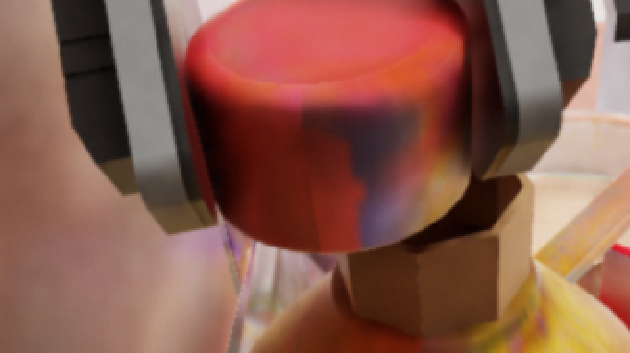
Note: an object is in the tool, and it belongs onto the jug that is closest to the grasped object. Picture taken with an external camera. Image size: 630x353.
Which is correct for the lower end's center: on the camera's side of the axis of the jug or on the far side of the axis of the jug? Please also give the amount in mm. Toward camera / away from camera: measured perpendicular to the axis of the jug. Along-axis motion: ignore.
camera's side, 4.1 mm

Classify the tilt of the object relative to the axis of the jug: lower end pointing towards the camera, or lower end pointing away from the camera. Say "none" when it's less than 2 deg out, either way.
none
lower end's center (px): x=341, y=177
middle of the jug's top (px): x=427, y=186
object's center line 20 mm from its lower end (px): x=323, y=42
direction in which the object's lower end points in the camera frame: [0.13, 0.69, 0.71]
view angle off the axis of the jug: 54 deg
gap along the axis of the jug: 6.2 mm
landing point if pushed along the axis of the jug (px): x=346, y=212
